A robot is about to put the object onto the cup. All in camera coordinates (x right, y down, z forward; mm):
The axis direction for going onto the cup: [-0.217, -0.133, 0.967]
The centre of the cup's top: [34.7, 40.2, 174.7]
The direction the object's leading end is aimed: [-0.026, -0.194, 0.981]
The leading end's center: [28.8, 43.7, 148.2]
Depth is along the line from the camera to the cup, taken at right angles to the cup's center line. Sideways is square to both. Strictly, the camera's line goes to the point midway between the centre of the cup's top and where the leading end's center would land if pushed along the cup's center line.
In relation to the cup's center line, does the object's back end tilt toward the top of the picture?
no
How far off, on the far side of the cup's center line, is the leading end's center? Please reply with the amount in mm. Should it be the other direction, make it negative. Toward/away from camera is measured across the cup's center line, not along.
-8.3
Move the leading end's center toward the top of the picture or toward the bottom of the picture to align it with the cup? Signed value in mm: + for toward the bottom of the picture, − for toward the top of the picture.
-8.0
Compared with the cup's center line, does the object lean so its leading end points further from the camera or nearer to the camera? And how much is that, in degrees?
further, 5.6°
